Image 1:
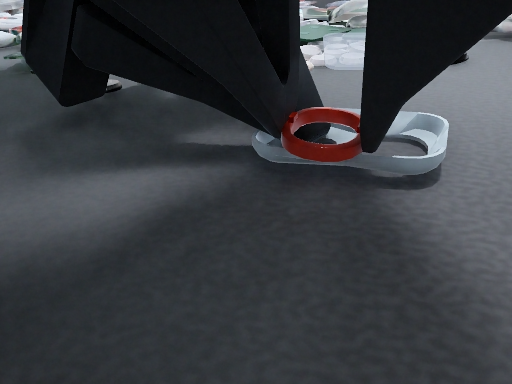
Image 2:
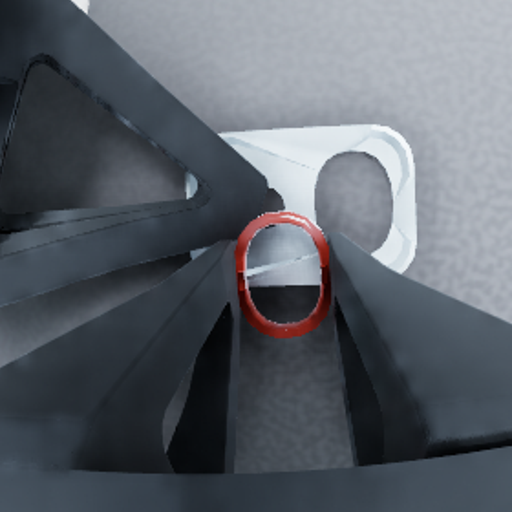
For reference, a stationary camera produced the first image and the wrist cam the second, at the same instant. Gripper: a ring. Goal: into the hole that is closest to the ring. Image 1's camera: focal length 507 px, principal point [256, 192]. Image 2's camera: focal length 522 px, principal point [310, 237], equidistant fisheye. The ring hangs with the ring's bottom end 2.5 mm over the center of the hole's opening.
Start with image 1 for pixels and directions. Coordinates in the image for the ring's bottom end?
[324, 139]

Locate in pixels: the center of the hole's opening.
[350, 130]

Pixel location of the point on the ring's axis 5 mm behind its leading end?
[326, 121]

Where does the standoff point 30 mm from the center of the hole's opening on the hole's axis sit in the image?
[353, 22]

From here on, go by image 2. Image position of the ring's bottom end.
[283, 273]

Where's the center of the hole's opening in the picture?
[298, 206]

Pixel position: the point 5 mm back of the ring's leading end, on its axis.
[283, 277]

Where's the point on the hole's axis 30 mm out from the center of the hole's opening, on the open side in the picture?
[281, 212]

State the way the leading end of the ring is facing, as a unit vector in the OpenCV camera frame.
[-0.02, -0.10, 0.99]

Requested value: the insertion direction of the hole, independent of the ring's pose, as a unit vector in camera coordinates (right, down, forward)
[0.08, -0.09, 0.99]

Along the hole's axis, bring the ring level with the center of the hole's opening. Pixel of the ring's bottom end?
[285, 271]

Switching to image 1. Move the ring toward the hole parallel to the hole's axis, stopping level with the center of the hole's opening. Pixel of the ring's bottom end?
[324, 148]

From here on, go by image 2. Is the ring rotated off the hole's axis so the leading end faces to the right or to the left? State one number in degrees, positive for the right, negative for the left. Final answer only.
-5.4

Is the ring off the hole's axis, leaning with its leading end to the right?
no

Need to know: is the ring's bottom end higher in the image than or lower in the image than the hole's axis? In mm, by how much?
lower, 15.0 mm

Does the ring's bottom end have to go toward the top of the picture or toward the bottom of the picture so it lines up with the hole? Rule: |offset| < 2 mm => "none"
up

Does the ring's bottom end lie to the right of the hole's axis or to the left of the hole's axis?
left

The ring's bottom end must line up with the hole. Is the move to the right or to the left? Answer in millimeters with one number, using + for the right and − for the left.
3.2
